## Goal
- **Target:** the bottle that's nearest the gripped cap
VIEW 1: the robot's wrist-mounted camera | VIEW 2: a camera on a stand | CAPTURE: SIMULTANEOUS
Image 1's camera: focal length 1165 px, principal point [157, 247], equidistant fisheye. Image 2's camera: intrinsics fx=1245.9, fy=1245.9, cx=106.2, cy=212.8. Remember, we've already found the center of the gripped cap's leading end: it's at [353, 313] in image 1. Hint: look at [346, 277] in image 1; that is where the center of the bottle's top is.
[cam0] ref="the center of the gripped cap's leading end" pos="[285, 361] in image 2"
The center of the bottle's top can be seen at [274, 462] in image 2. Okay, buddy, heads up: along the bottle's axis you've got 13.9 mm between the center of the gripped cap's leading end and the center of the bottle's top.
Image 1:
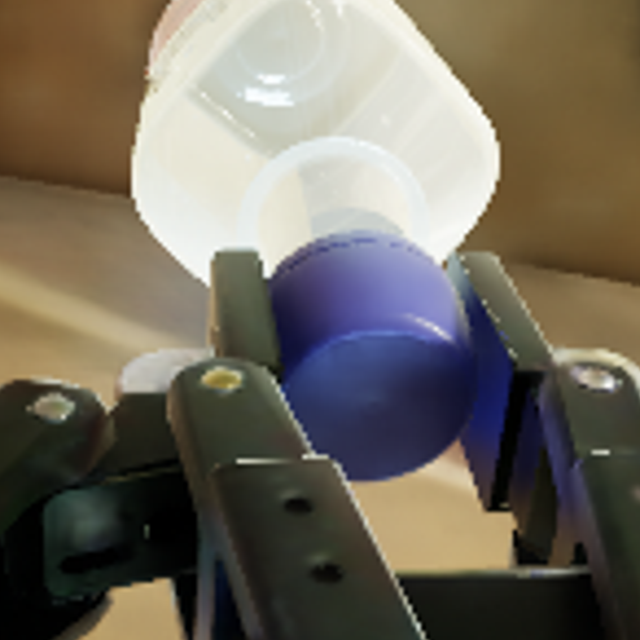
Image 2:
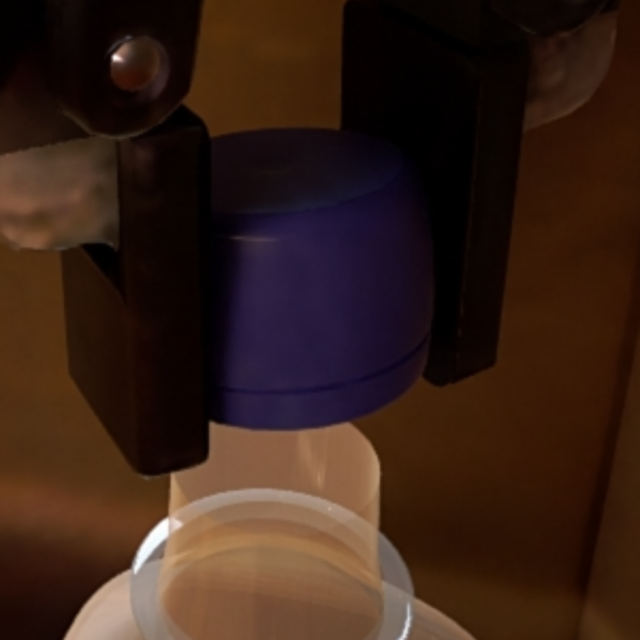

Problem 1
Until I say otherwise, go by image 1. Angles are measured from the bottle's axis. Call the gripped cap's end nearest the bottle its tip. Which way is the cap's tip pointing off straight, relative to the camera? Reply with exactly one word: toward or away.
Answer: toward
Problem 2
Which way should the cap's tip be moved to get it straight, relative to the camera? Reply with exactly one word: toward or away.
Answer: away
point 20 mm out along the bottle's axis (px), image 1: [361, 336]
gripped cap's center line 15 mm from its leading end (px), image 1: [367, 376]
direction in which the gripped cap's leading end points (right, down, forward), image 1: [0.02, -0.52, 0.85]
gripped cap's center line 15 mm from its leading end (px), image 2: [276, 229]
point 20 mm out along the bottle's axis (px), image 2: [280, 311]
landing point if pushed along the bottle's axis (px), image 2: [281, 464]
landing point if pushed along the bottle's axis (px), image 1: [343, 273]
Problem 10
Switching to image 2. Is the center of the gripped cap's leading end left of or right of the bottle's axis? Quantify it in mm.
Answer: 0.7 mm right
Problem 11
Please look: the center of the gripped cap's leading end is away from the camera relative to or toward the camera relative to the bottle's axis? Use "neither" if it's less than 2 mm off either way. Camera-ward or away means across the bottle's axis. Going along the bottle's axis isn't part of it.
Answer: neither
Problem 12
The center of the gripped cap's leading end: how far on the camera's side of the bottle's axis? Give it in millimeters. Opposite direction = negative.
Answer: 0.3
